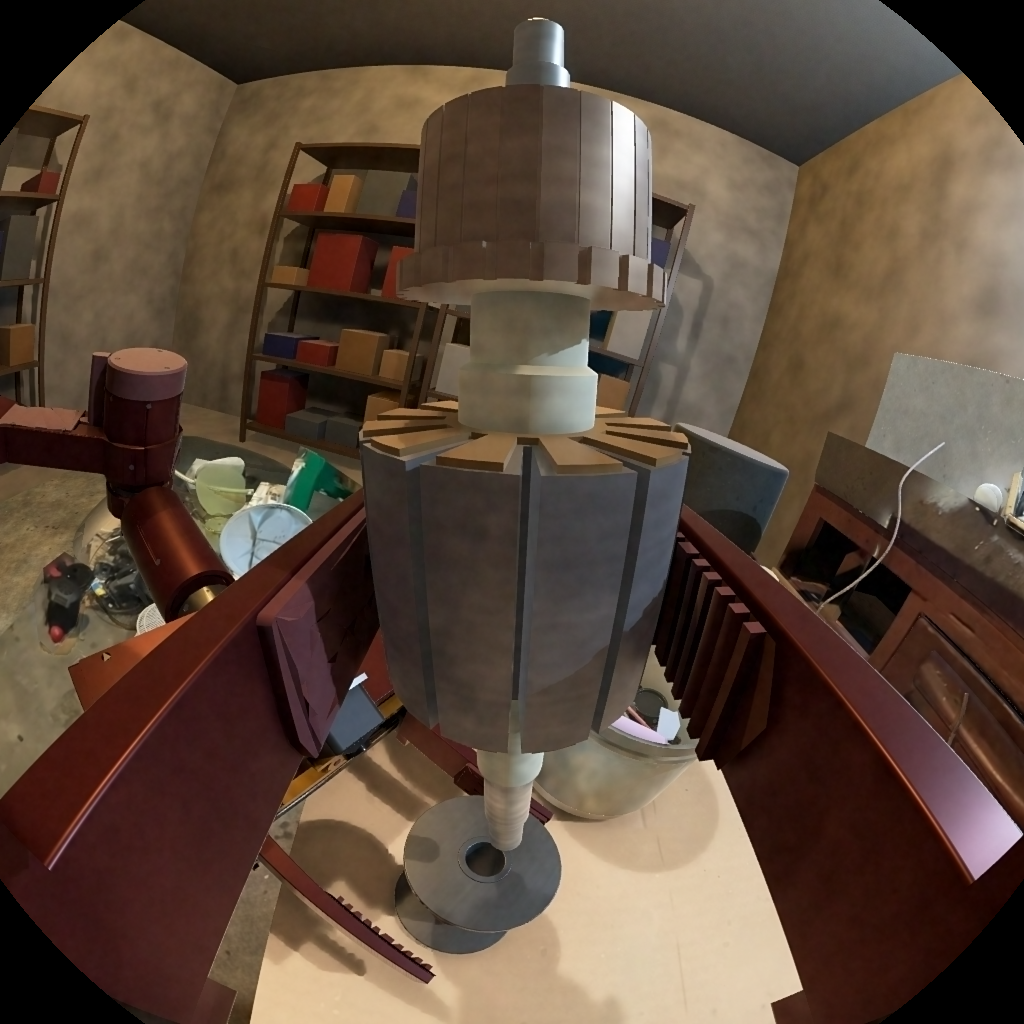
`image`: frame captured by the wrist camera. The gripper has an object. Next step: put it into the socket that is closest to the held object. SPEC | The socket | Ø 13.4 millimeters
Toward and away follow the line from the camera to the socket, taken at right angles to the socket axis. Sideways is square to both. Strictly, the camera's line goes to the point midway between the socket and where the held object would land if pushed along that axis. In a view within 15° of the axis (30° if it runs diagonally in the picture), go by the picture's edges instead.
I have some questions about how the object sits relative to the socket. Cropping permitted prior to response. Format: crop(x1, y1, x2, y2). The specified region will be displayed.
crop(420, 770, 560, 910)
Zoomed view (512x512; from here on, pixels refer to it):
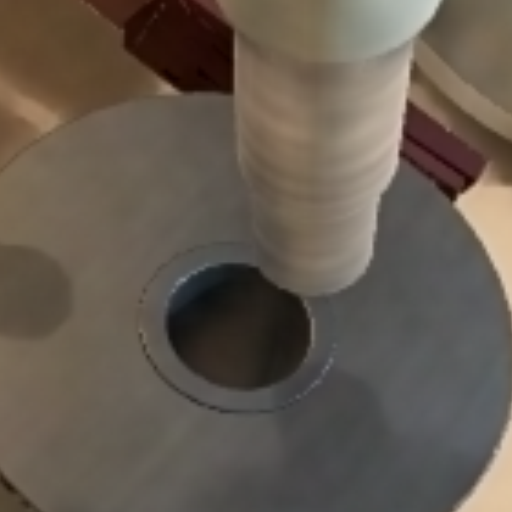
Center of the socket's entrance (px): (239,325)
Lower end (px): (312,249)
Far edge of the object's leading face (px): (339,206)
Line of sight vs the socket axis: 24°
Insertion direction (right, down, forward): [-0.25, 0.89, 0.38]
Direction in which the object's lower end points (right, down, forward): [-0.03, 0.92, 0.38]
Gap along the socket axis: 21.9 mm
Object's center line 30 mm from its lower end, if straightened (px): (416,91)
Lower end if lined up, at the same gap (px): (294,242)
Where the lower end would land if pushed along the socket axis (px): (255,331)
